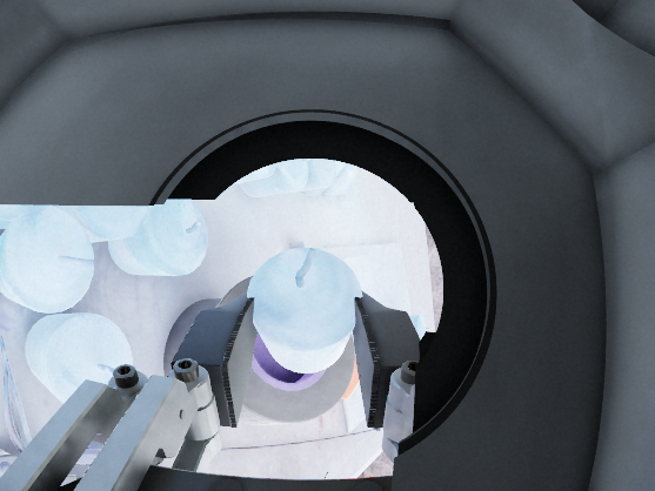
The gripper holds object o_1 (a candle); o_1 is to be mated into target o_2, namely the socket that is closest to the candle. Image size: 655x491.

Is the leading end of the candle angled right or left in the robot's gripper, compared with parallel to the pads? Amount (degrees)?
0 degrees

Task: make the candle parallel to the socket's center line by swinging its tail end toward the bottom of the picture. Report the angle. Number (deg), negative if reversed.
+18

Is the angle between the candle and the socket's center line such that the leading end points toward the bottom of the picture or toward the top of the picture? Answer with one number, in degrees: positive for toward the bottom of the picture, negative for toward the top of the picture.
+18

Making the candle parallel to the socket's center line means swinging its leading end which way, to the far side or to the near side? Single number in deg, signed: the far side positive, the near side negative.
-22

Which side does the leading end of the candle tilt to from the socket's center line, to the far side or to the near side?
Far side

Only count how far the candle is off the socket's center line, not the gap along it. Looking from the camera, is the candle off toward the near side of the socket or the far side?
Far side

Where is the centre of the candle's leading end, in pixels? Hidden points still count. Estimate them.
[306, 336]

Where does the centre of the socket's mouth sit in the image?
[289, 344]

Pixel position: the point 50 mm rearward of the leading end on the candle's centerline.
[303, 281]

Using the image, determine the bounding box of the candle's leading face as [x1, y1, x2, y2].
[267, 301, 345, 374]

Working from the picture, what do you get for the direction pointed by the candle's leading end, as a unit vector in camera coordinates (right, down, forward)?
[-0.02, 0.62, 0.78]

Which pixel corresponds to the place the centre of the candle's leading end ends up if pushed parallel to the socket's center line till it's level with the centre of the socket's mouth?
[292, 344]

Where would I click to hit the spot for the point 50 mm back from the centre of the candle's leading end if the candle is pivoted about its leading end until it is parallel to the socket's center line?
[378, 296]

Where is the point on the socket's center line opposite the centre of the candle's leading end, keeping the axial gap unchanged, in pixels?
[302, 337]
